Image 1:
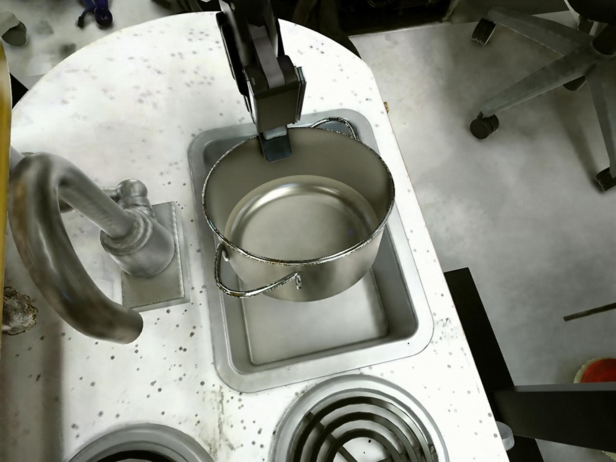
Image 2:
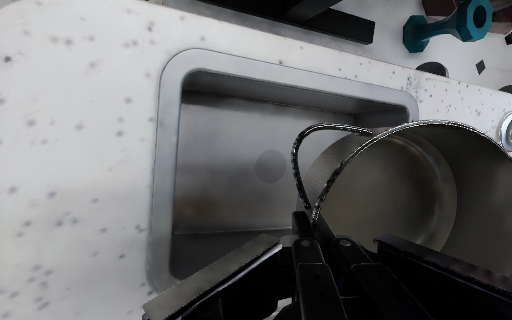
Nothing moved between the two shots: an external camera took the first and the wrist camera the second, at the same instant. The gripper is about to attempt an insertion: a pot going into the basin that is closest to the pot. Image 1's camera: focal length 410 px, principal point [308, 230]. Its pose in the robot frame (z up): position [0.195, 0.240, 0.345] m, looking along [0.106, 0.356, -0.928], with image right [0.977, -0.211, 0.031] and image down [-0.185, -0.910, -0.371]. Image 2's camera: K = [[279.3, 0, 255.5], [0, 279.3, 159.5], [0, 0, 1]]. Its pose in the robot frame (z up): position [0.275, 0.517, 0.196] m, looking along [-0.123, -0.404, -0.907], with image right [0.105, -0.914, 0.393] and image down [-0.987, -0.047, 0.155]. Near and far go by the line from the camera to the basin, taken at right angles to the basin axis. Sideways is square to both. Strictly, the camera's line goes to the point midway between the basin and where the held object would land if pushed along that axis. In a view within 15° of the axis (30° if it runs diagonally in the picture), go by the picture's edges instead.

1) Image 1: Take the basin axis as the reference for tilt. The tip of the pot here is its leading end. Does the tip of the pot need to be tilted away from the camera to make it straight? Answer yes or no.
yes
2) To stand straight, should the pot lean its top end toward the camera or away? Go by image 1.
toward
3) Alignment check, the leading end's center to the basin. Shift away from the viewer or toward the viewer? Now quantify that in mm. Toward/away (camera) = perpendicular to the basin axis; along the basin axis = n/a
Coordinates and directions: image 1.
27 mm away
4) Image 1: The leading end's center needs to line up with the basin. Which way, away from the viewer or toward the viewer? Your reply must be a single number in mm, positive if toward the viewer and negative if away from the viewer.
-27
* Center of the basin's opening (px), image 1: [301, 231]
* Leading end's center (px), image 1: [302, 241]
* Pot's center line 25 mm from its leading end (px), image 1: [300, 220]
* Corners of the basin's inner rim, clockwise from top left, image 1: [199, 143], [354, 118], [421, 335], [232, 377]
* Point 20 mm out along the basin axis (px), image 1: [301, 222]
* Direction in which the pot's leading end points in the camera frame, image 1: [0.04, 0.63, 0.78]
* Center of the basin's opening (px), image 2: [307, 184]
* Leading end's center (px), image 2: [368, 204]
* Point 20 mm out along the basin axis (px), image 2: [320, 189]
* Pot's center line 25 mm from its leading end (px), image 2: [386, 215]
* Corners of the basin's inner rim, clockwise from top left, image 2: [182, 67], [411, 107], [385, 257], [167, 286]
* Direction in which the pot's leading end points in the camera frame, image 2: [-0.10, -0.14, 0.99]
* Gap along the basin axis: 46 mm
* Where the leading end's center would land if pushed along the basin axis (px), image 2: [330, 189]
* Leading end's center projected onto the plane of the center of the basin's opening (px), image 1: [301, 259]
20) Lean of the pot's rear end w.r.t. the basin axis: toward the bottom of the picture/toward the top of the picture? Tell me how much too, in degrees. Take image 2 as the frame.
6 degrees down
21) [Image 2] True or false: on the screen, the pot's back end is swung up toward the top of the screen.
False
